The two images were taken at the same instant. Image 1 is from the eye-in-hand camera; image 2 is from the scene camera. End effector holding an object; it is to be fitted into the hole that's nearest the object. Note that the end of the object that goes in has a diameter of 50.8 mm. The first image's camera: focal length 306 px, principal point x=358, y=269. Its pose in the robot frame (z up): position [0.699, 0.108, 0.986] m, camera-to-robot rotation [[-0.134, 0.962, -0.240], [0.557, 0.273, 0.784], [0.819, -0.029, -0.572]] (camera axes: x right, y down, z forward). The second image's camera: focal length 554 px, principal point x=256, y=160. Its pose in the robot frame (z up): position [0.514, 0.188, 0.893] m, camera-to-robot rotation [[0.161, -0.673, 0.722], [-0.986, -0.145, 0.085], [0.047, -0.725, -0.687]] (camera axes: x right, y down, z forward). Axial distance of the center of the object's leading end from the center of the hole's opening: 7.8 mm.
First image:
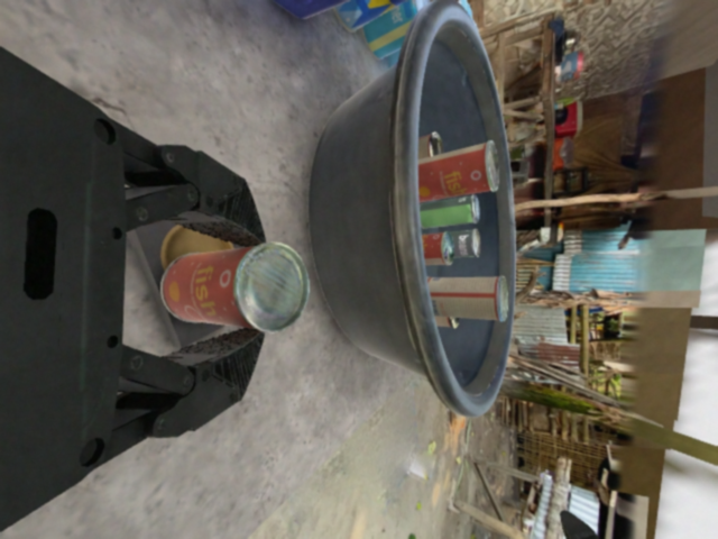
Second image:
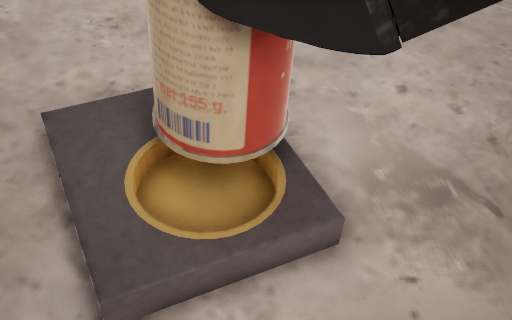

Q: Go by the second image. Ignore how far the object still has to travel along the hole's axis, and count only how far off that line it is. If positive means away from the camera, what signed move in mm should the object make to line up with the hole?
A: -23.4 mm
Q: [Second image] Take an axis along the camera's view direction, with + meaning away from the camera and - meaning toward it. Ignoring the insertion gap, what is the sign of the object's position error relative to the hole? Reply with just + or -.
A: +
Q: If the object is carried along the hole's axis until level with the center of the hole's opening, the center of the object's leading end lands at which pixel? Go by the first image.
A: x=193, y=287
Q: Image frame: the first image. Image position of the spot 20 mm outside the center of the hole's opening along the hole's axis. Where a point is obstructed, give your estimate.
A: x=216, y=255
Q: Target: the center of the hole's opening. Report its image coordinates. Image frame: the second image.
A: x=206, y=175
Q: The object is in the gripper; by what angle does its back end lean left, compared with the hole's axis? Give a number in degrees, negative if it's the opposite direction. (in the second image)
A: -1
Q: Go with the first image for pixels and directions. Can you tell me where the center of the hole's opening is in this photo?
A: x=201, y=256
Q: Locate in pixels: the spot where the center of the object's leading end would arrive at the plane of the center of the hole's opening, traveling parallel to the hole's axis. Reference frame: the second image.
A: x=220, y=132
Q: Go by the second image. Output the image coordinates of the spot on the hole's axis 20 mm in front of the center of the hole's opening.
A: x=205, y=133
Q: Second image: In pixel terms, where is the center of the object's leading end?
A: x=220, y=117
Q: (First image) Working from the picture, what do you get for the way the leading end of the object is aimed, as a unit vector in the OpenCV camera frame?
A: [-0.81, 0.04, 0.58]
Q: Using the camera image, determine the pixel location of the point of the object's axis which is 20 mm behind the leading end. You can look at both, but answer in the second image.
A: x=221, y=73
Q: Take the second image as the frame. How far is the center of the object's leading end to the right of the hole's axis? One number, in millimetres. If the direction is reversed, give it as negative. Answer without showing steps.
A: 5.5
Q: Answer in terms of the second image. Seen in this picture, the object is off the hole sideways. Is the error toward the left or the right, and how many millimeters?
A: Toward the right, 5.5 mm
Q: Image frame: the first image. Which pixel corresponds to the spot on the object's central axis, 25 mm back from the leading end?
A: x=217, y=287
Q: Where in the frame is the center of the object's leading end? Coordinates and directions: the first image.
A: x=198, y=287
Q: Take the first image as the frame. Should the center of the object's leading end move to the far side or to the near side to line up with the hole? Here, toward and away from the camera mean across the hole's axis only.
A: Far side
